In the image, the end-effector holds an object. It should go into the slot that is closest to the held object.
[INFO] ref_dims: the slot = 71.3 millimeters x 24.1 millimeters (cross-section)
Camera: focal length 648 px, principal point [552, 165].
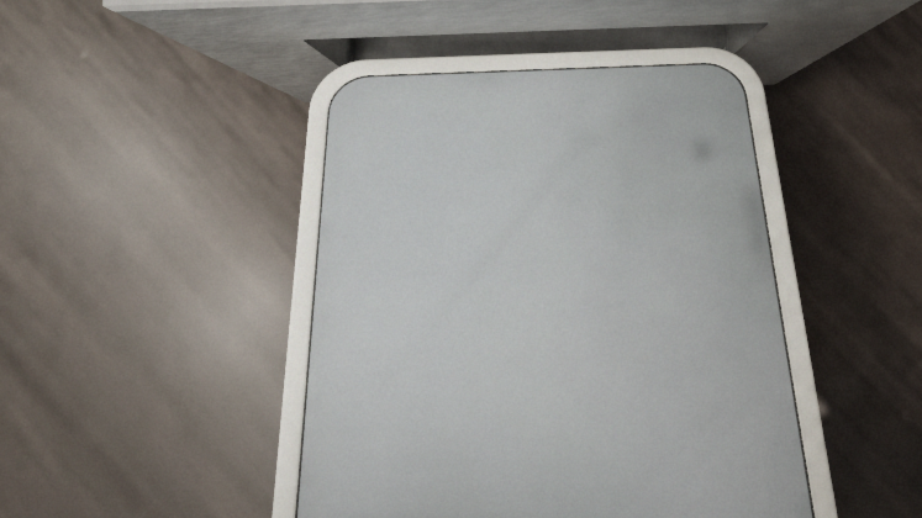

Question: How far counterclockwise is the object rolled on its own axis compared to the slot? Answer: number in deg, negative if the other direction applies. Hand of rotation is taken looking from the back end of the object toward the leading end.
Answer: 0
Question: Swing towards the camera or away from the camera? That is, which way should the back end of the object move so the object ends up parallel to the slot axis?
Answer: away
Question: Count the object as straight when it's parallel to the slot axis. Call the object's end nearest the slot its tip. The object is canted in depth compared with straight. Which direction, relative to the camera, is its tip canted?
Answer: Away from the camera
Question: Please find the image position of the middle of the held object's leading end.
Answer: [537, 83]
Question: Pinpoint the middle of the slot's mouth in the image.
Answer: [538, 51]
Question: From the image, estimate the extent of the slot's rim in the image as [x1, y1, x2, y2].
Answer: [302, 22, 770, 74]
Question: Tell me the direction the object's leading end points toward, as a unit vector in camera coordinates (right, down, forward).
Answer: [-0.04, -0.94, 0.34]
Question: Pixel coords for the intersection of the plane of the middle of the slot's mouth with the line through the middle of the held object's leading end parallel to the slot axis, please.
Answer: [536, 51]
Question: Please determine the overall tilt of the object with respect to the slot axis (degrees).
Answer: 15 degrees
